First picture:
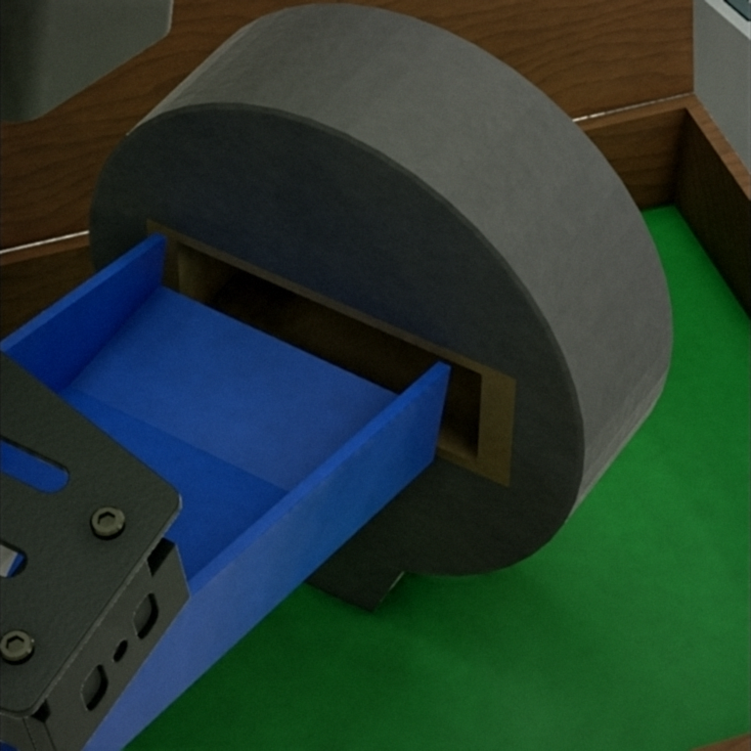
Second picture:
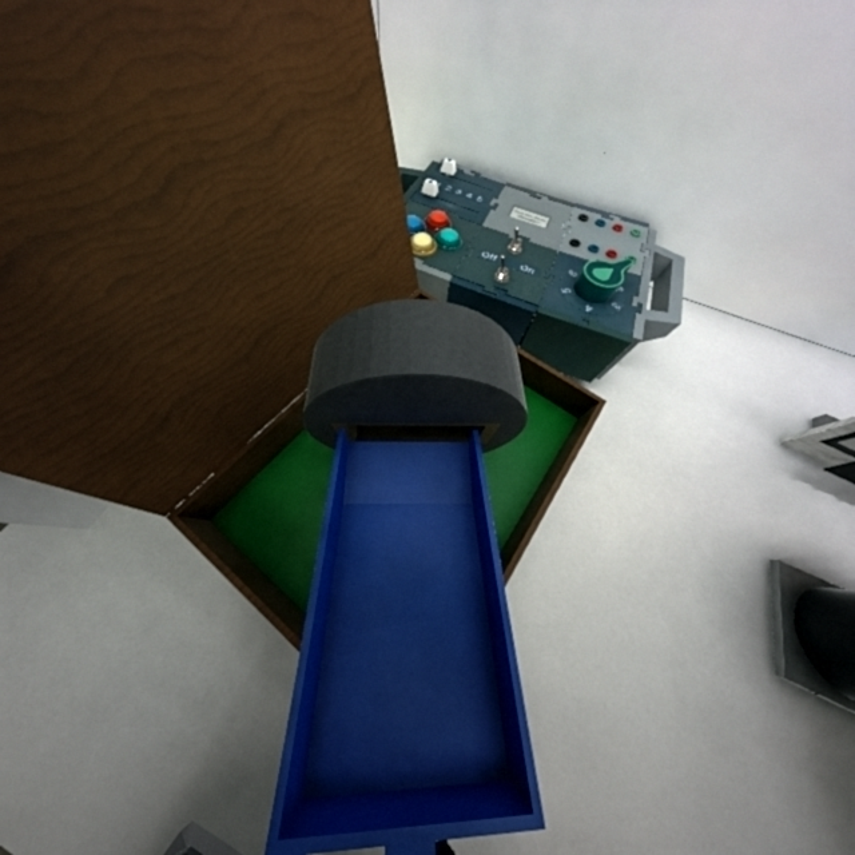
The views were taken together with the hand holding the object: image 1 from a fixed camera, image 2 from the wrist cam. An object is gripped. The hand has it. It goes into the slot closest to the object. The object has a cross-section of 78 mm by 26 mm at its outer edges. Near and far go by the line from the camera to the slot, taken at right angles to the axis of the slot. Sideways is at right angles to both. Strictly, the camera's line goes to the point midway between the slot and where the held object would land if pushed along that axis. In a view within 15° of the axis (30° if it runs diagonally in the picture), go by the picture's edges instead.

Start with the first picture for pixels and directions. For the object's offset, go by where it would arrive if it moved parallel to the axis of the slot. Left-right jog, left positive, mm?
-6.5 mm

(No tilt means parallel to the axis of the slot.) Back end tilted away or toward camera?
toward

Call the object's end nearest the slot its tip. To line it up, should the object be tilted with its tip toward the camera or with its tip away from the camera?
Tilt it 11° with its tip toward the camera.

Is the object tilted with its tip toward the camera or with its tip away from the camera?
It's tilted 11° with its tip away from the camera.

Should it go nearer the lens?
No

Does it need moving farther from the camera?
Yes.
